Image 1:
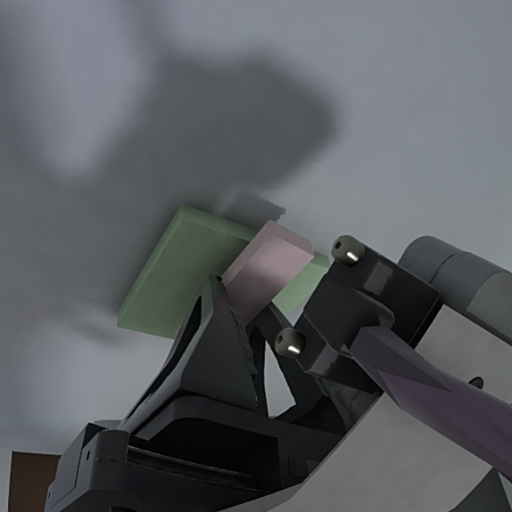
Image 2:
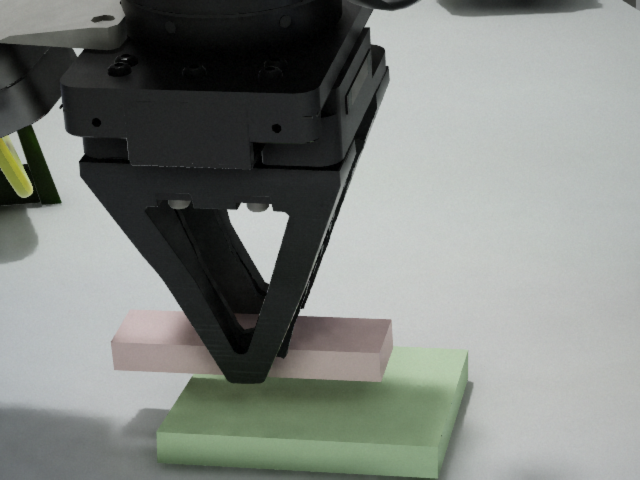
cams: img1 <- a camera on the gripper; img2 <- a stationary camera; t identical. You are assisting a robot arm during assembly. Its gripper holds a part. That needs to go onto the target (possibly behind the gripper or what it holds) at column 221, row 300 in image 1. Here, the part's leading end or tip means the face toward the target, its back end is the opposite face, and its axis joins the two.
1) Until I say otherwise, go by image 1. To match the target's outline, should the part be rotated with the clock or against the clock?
against

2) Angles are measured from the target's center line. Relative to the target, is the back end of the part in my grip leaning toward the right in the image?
No

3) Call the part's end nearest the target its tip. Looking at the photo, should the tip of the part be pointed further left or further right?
It should be pointed further left.

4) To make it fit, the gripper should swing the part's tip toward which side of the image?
Left

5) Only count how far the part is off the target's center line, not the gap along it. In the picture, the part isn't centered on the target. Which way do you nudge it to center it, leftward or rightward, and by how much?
Leftward, 7 mm

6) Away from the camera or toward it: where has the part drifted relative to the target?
Toward it

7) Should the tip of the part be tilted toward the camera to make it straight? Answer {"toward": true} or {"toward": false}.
{"toward": true}

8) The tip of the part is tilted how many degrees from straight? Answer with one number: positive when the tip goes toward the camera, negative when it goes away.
-6.7°

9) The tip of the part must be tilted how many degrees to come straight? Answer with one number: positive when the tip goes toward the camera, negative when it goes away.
+6.7°
